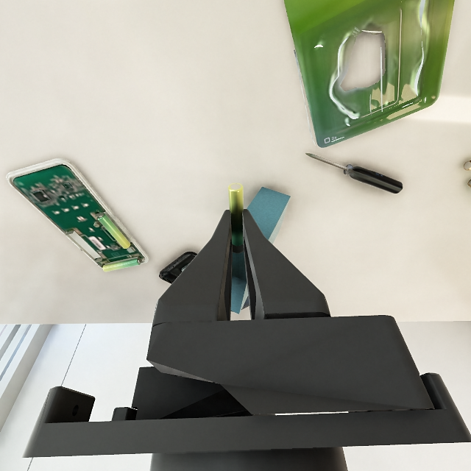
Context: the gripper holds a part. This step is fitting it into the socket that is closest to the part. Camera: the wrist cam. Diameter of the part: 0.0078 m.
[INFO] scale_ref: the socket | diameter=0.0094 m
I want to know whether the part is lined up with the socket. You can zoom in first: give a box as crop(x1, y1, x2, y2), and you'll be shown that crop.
crop(160, 170, 260, 270)
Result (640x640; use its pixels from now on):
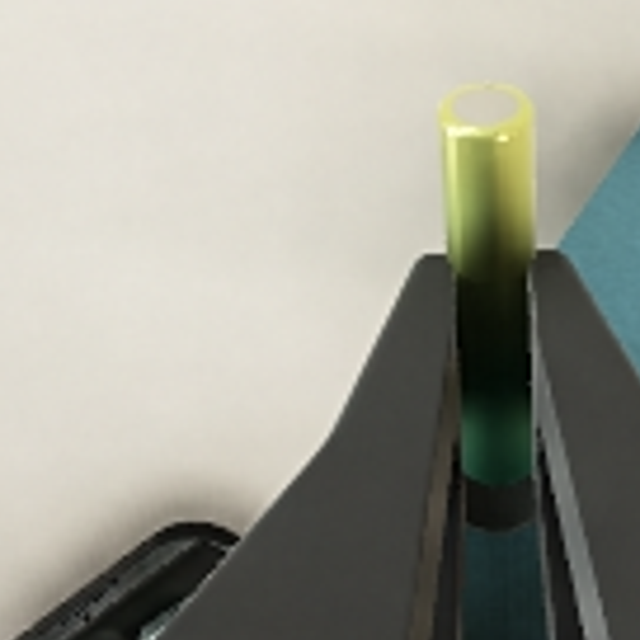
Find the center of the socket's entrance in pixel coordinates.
[492, 493]
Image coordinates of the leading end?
[498, 465]
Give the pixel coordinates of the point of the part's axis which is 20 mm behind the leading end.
[492, 310]
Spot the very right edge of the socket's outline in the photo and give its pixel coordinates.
[539, 501]
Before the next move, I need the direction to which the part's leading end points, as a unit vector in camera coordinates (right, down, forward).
[0.03, 0.72, 0.70]
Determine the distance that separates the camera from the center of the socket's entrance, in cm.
15.4 cm
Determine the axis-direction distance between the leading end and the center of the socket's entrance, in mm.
1.7
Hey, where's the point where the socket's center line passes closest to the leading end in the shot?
[494, 482]
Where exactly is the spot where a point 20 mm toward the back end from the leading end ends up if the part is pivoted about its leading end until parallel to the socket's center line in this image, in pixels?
[523, 313]
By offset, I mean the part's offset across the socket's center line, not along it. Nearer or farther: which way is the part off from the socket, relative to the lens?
Farther
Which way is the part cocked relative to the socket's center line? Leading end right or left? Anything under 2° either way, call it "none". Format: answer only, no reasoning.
right
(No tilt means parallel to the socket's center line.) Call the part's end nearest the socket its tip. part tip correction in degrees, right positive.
-7.9
